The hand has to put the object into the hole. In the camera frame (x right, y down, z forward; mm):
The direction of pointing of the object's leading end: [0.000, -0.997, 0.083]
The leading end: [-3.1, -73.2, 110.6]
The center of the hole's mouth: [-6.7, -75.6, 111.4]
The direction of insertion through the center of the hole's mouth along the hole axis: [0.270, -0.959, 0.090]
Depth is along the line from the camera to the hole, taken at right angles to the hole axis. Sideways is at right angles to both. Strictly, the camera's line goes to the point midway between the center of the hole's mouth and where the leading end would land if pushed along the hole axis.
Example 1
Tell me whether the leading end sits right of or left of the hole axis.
right
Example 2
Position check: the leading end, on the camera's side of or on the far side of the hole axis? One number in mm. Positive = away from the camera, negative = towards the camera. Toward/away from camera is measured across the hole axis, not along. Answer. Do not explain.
-2
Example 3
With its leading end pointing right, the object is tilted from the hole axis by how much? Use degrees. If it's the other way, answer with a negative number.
-15
